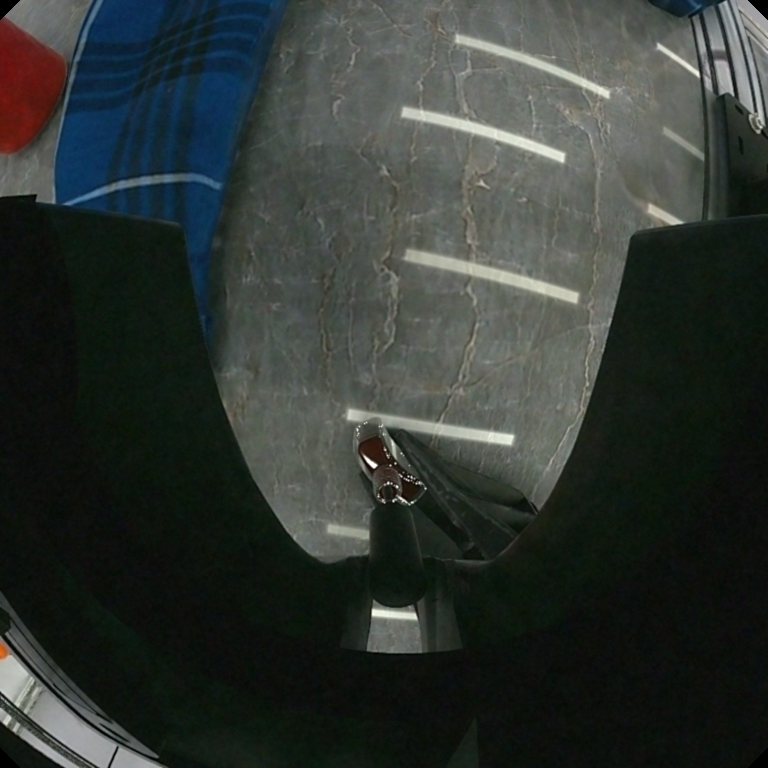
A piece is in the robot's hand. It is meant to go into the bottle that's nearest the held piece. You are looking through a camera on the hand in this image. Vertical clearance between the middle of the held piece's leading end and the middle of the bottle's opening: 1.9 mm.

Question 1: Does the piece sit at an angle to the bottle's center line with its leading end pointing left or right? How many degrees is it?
left, 1°

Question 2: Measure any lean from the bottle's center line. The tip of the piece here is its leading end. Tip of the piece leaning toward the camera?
No

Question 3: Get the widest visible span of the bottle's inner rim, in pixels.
18 px

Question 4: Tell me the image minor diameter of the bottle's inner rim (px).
15 px

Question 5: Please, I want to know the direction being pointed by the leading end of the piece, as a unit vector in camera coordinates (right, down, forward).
[-0.04, -0.18, 0.98]

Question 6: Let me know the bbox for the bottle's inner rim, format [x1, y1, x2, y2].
[379, 485, 396, 500]

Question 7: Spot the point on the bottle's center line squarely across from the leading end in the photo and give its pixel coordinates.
(388, 495)

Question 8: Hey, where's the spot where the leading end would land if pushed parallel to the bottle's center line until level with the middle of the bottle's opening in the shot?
(387, 486)

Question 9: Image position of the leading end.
(387, 488)

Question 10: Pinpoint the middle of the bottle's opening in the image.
(387, 492)

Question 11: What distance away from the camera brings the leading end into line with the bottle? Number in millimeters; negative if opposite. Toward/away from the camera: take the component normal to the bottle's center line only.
3.2

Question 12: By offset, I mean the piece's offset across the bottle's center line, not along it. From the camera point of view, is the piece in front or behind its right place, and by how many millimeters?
In front, 3.2 mm

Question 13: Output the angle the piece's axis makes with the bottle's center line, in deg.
5°
